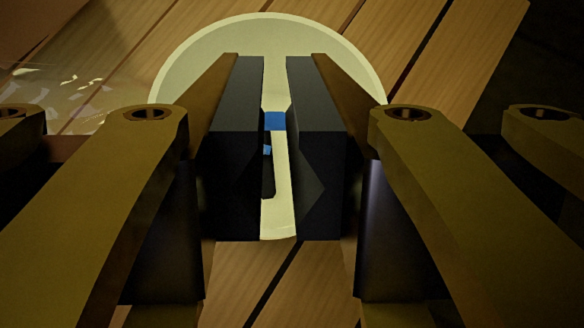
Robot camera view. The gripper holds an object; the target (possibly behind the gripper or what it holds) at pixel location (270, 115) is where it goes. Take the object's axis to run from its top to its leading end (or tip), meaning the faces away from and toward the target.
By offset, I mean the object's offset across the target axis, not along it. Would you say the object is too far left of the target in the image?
No

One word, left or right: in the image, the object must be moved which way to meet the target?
left

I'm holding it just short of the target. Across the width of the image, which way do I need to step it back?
To the left.

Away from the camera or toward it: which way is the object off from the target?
toward
